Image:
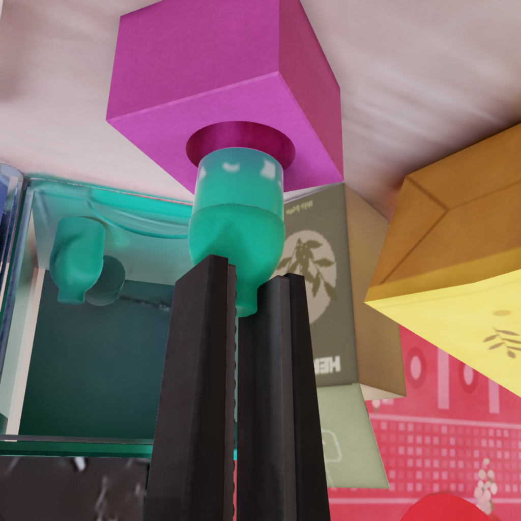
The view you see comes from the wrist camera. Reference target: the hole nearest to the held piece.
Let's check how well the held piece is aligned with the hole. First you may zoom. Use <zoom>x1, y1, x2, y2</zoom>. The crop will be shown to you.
<zoom>170, 40, 410, 280</zoom>
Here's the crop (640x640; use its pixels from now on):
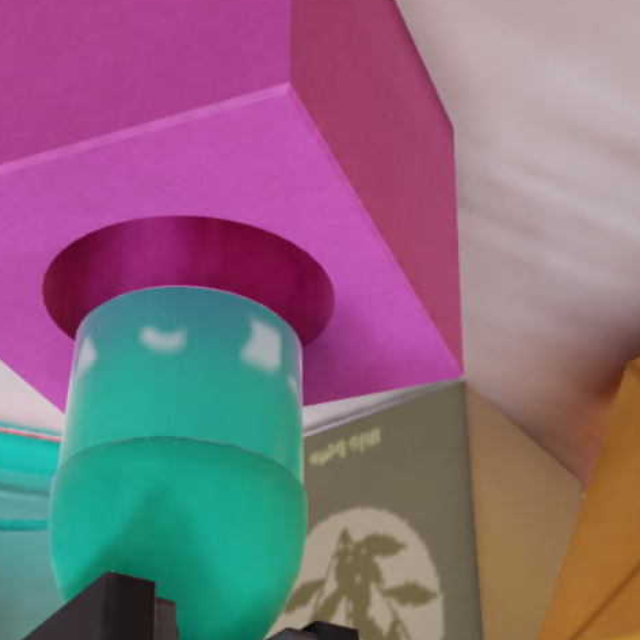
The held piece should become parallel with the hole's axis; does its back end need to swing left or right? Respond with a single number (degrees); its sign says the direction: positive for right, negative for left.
1
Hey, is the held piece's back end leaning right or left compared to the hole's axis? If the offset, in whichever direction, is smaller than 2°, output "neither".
neither
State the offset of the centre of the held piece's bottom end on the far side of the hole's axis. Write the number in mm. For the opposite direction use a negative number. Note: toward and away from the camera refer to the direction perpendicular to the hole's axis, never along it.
-3
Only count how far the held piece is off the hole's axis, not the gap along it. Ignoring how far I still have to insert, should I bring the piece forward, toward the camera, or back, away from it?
I should bring it back.
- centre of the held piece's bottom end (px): (189, 343)
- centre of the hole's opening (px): (188, 302)
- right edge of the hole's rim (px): (334, 309)
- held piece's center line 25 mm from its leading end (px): (175, 566)
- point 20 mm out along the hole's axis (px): (182, 471)
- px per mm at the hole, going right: 9.3
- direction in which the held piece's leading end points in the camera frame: [0.04, -0.94, 0.35]
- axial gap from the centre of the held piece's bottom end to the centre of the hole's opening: 7 mm
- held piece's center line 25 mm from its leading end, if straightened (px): (181, 566)
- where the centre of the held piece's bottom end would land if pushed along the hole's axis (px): (191, 288)
